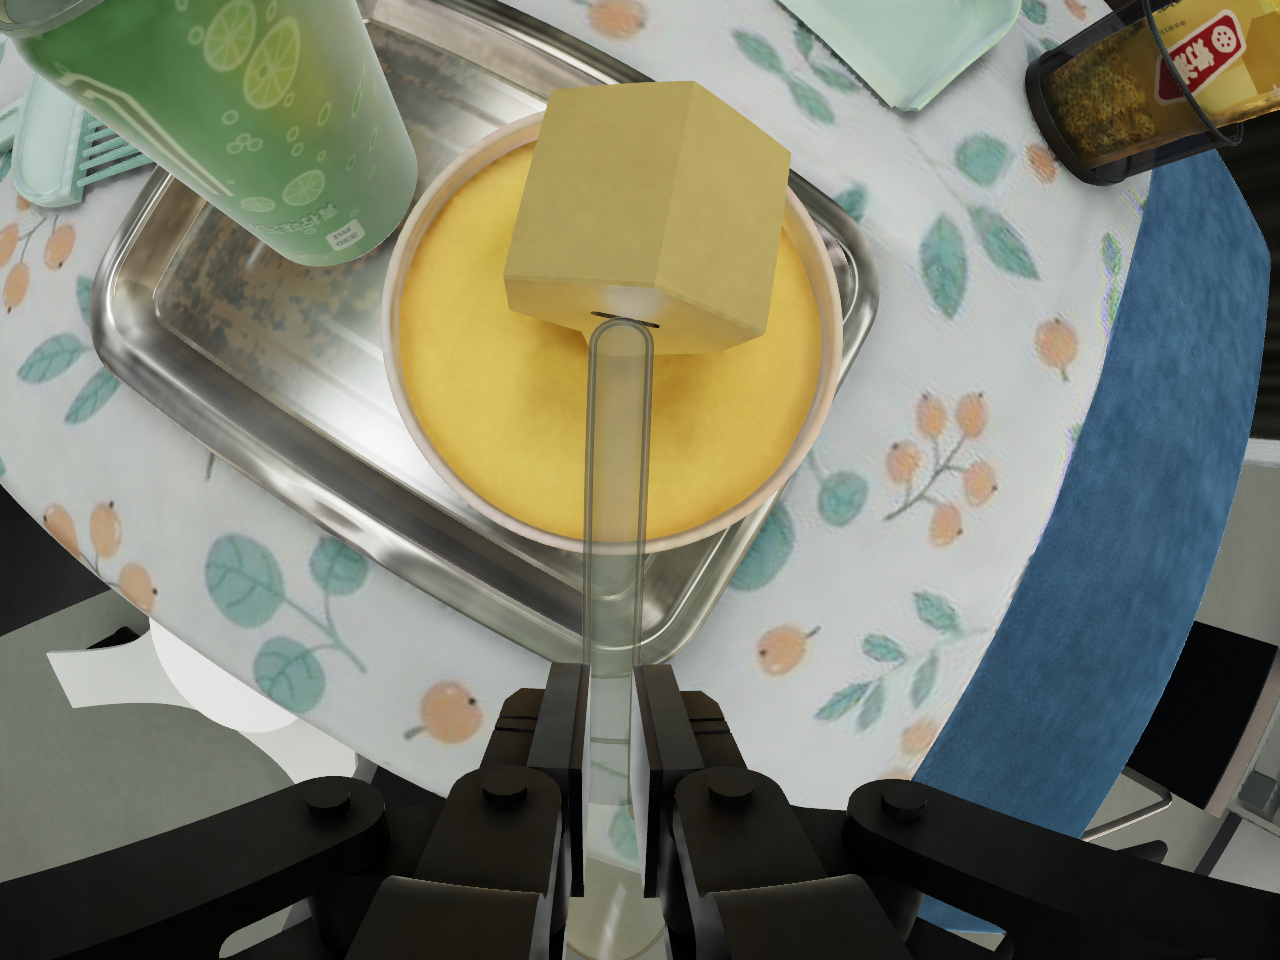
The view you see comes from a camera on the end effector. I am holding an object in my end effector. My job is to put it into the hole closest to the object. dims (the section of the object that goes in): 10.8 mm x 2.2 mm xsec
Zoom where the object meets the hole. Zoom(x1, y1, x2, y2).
zoom(500, 280, 790, 570)
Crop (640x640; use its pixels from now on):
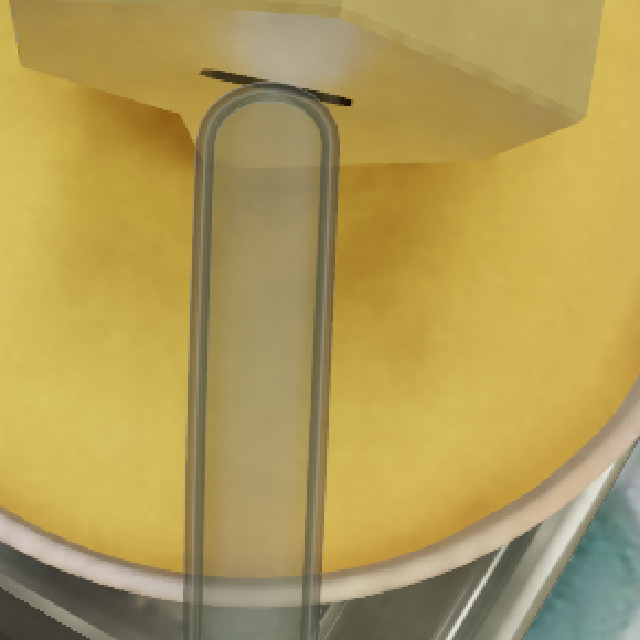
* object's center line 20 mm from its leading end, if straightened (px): (221, 342)
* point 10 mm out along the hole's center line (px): (253, 212)

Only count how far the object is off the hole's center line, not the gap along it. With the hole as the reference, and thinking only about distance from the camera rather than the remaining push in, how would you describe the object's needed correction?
Further from the camera

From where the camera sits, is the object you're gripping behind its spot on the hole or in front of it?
In front
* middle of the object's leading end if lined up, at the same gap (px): (276, 90)

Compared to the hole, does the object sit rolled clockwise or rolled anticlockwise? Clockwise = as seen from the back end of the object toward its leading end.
anticlockwise
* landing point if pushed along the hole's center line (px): (271, 79)
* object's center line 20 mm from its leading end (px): (260, 346)
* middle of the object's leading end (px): (270, 82)

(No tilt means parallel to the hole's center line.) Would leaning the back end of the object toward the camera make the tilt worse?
Yes

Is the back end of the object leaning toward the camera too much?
Yes
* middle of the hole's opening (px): (277, 87)
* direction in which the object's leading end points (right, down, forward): [0.03, -1.00, -0.03]

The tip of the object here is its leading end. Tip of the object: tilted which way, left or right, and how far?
8° to the left

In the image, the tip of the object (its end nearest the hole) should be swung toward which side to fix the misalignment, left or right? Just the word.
right
